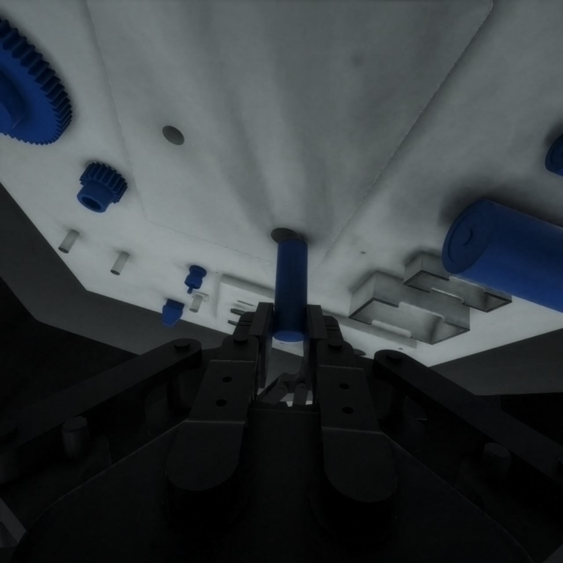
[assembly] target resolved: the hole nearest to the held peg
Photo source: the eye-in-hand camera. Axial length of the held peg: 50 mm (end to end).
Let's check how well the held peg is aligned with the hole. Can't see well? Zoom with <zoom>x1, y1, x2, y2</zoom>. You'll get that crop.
<zoom>200, 170, 370, 340</zoom>
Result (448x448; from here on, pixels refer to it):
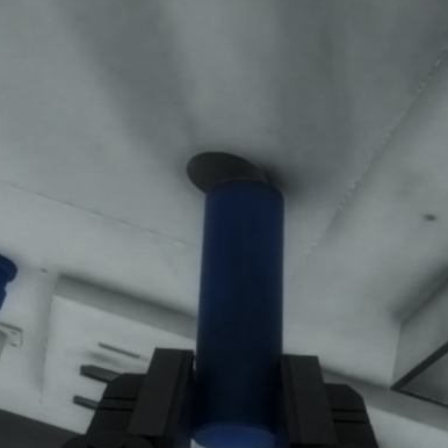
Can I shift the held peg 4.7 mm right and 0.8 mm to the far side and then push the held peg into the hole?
No. That move goes the wrong way. Swing the held peg's rear end 11 degrees left, pivoting on its leading end. Move the held peg 4.7 mm left and 0.8 mm to the far side. Then push it straight in.
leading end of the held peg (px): [244, 199]
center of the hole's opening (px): [226, 178]
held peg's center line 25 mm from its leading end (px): [239, 310]
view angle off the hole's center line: 56 degrees
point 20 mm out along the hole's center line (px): [202, 261]
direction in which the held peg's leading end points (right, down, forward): [0.05, -0.88, 0.46]
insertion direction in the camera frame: [0.24, -0.86, 0.45]
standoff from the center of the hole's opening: 4.1 mm
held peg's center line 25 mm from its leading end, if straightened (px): [214, 307]
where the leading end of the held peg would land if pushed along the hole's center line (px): [249, 182]
